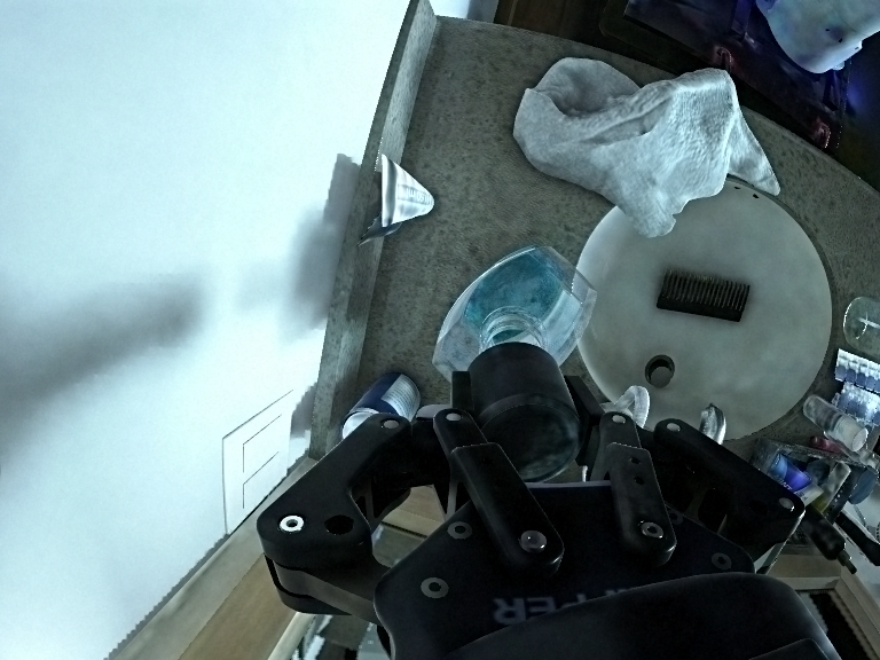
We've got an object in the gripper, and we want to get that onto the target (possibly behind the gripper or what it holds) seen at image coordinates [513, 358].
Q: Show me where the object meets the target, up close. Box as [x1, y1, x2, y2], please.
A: [470, 270, 670, 470]
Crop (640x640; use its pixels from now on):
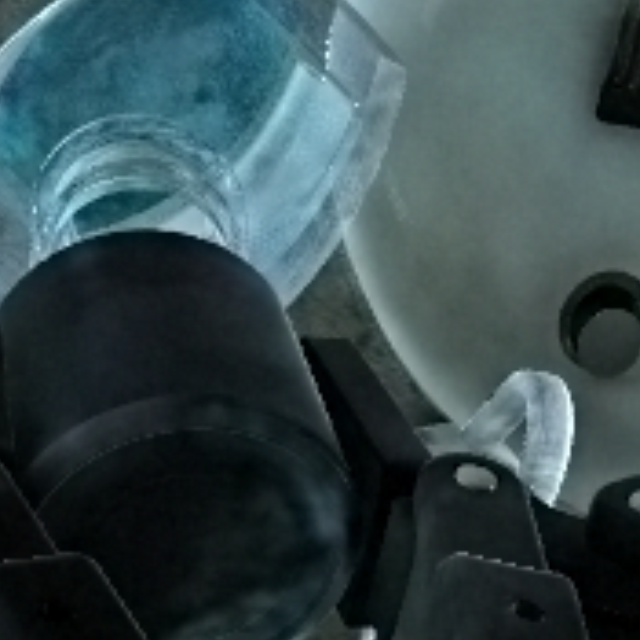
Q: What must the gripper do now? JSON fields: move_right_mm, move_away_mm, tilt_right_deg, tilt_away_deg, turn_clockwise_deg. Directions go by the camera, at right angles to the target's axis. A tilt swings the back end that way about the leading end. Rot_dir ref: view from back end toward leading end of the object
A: {"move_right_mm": -0.1, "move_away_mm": -0.2, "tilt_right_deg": -8, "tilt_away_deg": -10, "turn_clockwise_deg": 0}
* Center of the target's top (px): (138, 284)
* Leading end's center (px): (138, 368)
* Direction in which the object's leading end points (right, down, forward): [0.03, -0.38, 0.92]
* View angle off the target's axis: 17 deg
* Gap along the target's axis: 39.0 mm
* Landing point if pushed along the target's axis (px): (139, 285)
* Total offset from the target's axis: 0.2 mm
